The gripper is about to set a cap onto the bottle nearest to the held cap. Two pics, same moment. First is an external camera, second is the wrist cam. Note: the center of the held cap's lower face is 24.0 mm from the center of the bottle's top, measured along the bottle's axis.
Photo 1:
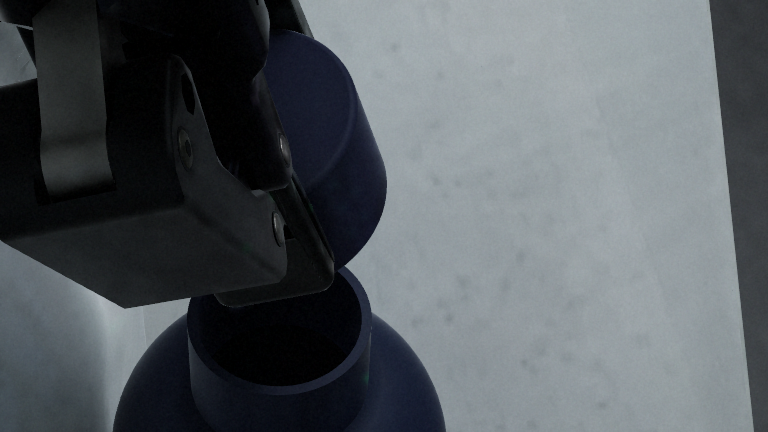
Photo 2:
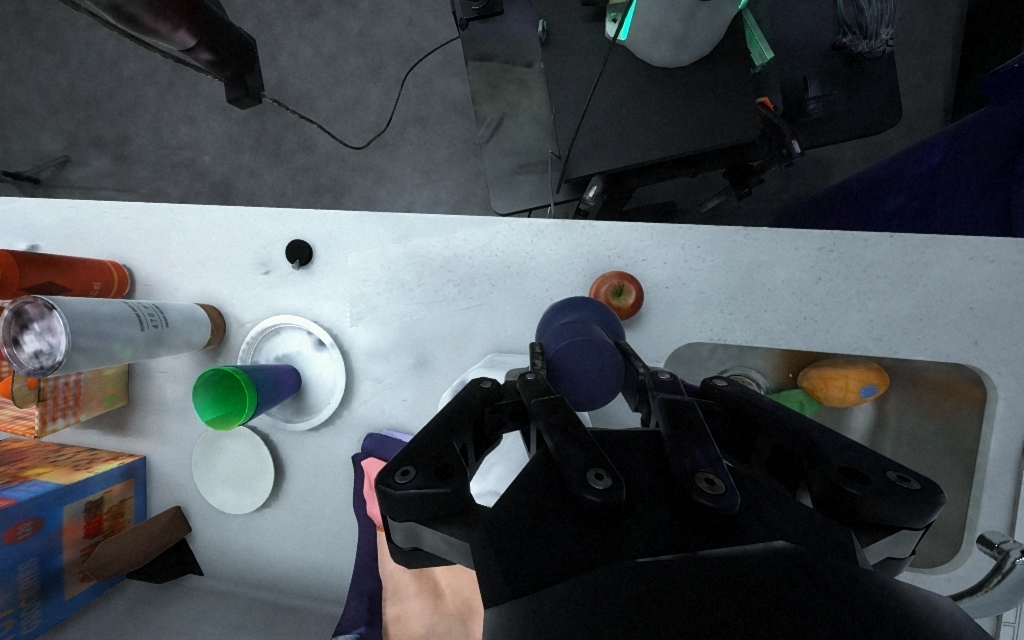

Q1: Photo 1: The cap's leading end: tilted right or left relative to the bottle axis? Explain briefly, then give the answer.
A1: Leading end at (279, 200)
10 mm back along its center line: (266, 172)
If it were straight, that would be at (279, 167)
The difference has a component of 13.4 px left
At about 5.37 px/mm, that's 13.4 / 5.37 = 2.5 mm
Its rear end leans asin(2.5 / 10) = 14° that way, so its leading end points right
Final answer: Right

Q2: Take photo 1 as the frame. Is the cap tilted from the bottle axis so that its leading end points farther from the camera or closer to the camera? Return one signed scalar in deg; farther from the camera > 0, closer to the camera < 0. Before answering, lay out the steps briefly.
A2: Leading end at (279, 200)
10 mm back along its center line: (266, 172)
If it were straight, that would be at (279, 167)
The difference has a component of 3.5 px closer to the camera
At about 4.13 px/mm, that's 3.5 / 4.13 = 0.8 mm
Its rear end leans asin(0.8 / 10) = 5° that way, so its leading end points farther from the camera
Final answer: 5

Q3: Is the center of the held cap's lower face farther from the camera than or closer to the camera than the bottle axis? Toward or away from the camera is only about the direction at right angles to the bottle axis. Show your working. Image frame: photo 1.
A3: Leading end at (279, 200), bottle at (279, 317)
Gap along the axis ≈ 24.0 mm
Pushed straight on, it lands at (279, 276)
Its miss has a component of 41.3 px farther from the camera
Scale that way ≈ 4.08 px/mm
Offset = 41.3 / 4.08 = 10.1 mm
Final answer: Farther
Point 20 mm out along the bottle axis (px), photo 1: (279, 256)
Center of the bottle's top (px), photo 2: (586, 348)
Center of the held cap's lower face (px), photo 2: (574, 354)
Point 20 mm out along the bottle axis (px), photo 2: (591, 353)
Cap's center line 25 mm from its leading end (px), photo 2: (582, 374)
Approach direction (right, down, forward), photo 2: [0.12, -0.05, 0.99]
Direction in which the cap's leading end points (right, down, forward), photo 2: [0.03, -0.30, 0.95]
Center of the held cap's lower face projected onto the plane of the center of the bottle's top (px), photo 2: (571, 348)

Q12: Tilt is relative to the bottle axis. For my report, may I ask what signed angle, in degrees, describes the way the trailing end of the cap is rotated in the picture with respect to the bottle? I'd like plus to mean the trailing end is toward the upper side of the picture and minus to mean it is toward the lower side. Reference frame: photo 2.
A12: -15°

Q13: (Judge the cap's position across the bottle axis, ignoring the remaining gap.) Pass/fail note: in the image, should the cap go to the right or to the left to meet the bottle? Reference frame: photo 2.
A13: To the right
